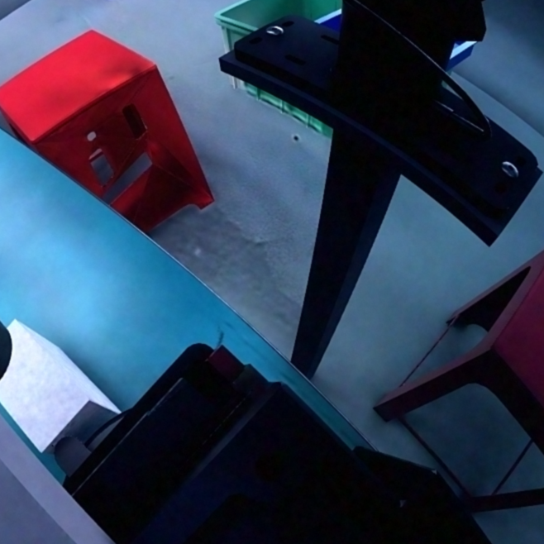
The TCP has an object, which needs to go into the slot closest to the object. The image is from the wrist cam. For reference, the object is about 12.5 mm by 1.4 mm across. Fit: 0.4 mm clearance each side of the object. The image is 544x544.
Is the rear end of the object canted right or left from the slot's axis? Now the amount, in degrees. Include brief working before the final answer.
Leading end at (59, 441)
10 mm back along its center line: (75, 459)
If it were straight, that would be at (76, 460)
The difference has a component of 0.2 px left
At about 2.7 px/mm, that's 0.2 / 2.7 = 0.1 mm
Its rear end leans asin(0.1 / 10) = 1° that way, so its leading end points right
Final answer: Left, 1°

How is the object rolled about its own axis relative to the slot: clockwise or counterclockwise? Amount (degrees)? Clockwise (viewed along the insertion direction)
Clockwise, 3°

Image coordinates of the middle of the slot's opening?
(64, 433)

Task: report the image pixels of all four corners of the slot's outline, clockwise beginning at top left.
(74, 420), (77, 421), (54, 446), (51, 445)

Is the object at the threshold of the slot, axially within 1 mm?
Yes

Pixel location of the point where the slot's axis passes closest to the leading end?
(65, 434)
